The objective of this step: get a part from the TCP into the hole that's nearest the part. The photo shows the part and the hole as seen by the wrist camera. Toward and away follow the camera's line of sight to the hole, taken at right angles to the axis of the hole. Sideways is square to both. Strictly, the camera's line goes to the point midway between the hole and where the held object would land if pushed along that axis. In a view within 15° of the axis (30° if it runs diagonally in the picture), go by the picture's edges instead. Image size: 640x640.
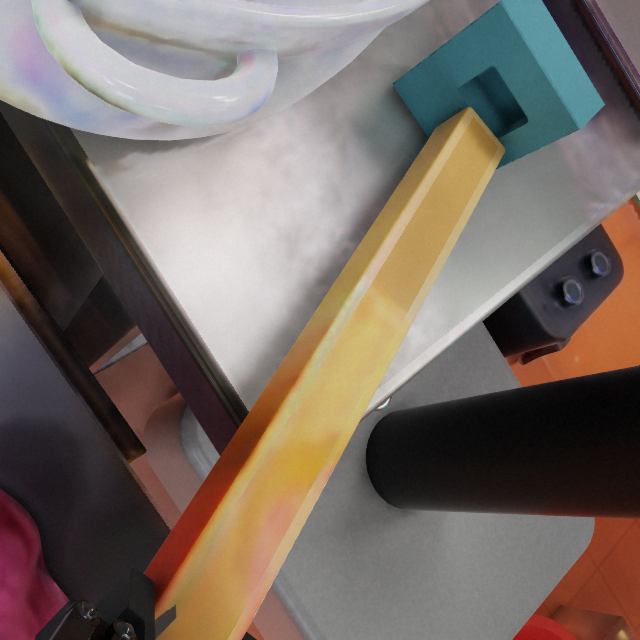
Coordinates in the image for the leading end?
(471, 137)

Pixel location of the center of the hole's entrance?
(492, 104)

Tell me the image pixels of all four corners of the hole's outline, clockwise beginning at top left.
(456, 88), (493, 64), (529, 121), (491, 142)

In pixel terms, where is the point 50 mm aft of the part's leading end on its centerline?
(428, 208)

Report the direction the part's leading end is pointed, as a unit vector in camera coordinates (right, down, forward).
[0.45, -0.70, 0.55]

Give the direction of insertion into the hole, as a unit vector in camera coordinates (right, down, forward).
[0.64, -0.60, 0.48]

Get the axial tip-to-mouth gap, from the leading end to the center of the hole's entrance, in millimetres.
3.2 mm

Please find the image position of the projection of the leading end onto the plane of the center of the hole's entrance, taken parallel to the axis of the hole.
(475, 133)

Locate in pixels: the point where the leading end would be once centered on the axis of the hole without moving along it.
(488, 108)

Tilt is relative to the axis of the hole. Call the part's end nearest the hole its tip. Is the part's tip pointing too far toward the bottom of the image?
No

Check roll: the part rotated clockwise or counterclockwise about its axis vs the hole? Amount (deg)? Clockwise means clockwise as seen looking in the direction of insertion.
0°

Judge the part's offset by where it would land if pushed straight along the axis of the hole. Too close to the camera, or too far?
Too far.

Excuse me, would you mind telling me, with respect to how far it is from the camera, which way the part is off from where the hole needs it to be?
Too far from the camera

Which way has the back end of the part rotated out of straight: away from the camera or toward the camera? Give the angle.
Toward the camera, 6°

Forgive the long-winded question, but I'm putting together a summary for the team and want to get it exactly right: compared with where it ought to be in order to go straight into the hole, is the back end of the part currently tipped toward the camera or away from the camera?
Toward

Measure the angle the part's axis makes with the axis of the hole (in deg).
13°
